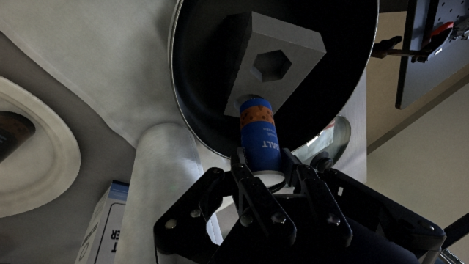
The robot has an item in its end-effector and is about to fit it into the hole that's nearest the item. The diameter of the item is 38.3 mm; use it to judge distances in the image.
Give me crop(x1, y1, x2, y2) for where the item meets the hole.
crop(170, 50, 340, 220)
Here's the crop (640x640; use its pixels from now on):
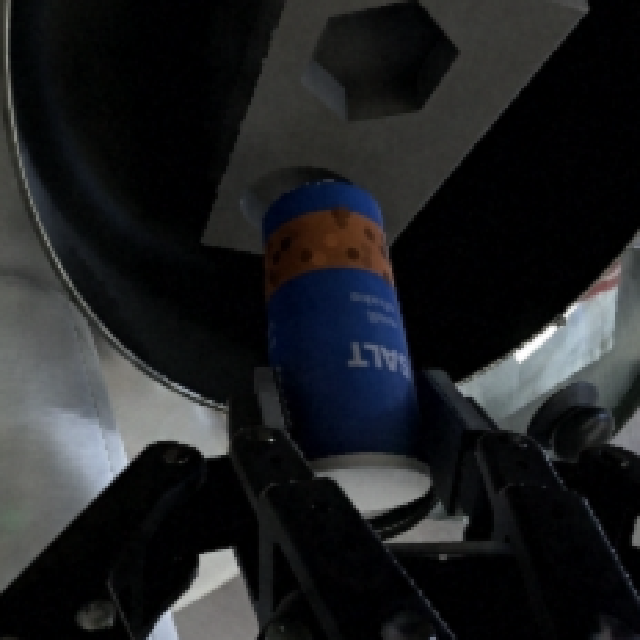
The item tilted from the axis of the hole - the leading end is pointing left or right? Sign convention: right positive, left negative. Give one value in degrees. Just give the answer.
-4
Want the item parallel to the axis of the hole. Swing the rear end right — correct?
no
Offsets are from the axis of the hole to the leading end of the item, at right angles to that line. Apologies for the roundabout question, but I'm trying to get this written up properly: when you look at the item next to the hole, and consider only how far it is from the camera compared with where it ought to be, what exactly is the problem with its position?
It's too close to the camera
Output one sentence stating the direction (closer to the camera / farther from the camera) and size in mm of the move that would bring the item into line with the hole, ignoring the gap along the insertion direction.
Move it 19.4 mm farther from the camera.
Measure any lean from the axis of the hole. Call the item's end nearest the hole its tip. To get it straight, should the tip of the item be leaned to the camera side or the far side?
Lean it 5° to the camera side.
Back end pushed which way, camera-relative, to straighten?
Away from the camera.
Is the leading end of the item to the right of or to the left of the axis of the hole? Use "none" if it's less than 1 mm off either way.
right
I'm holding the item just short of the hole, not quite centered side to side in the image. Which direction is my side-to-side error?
Rightward.
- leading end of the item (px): (320, 222)
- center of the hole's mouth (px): (300, 206)
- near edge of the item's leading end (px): (320, 179)
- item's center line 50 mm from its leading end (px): (337, 355)
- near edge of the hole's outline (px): (298, 166)
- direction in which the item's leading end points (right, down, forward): [-0.02, -0.83, 0.55]
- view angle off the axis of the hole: 52 degrees
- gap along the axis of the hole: 21.6 mm
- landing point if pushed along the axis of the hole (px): (319, 171)
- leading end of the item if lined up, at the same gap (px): (300, 255)
